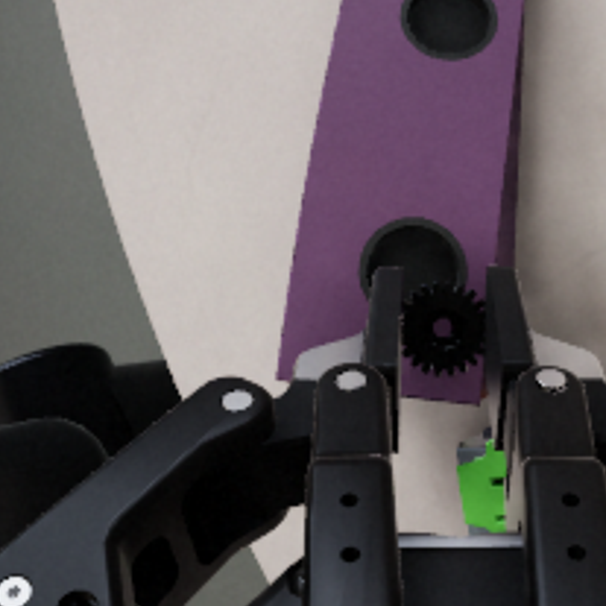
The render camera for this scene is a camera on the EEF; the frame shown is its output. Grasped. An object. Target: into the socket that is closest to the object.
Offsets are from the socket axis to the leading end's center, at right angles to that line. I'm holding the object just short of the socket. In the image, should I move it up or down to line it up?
up
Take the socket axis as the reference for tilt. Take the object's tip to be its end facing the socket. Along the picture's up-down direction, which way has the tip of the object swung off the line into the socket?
Upward
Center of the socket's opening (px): (413, 270)
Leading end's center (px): (441, 326)
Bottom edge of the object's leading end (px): (441, 372)
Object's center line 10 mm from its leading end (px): (443, 328)
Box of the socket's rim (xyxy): [367, 225, 459, 316]
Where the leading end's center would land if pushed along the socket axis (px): (436, 331)
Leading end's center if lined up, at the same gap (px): (416, 259)
